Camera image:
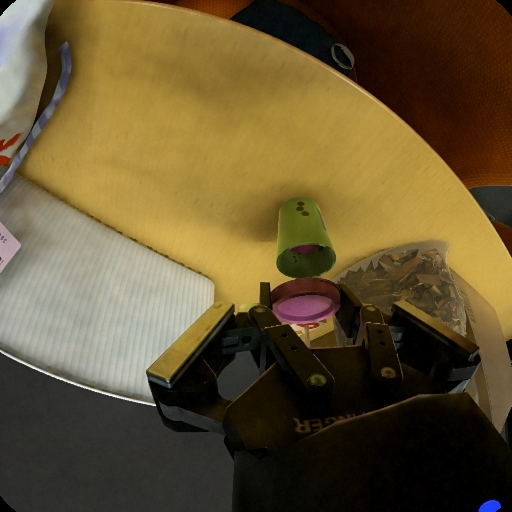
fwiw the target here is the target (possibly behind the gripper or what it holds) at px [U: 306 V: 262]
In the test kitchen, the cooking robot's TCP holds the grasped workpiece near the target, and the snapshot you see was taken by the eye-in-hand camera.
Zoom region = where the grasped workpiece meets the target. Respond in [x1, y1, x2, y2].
[220, 200, 370, 350]
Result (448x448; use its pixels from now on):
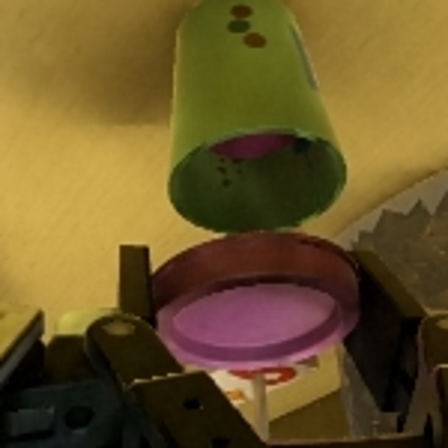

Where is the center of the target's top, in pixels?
(258, 187)

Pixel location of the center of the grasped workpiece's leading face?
(252, 291)

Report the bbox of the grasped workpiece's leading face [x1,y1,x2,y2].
[144, 230, 359, 338]

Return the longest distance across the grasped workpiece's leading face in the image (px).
216 px

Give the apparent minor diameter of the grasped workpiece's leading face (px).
105 px

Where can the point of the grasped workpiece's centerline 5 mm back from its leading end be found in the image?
(254, 310)

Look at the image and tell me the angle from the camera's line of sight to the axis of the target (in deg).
54°

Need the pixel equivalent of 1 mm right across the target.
4.0

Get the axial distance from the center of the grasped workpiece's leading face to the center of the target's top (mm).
28.0 mm

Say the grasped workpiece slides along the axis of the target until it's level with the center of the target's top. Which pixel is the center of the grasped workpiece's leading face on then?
(242, 191)

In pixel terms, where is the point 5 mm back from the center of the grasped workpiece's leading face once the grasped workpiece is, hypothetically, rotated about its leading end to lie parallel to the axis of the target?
(254, 311)

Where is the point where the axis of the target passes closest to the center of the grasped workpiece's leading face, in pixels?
(270, 288)

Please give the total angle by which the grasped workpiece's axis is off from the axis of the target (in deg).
1°
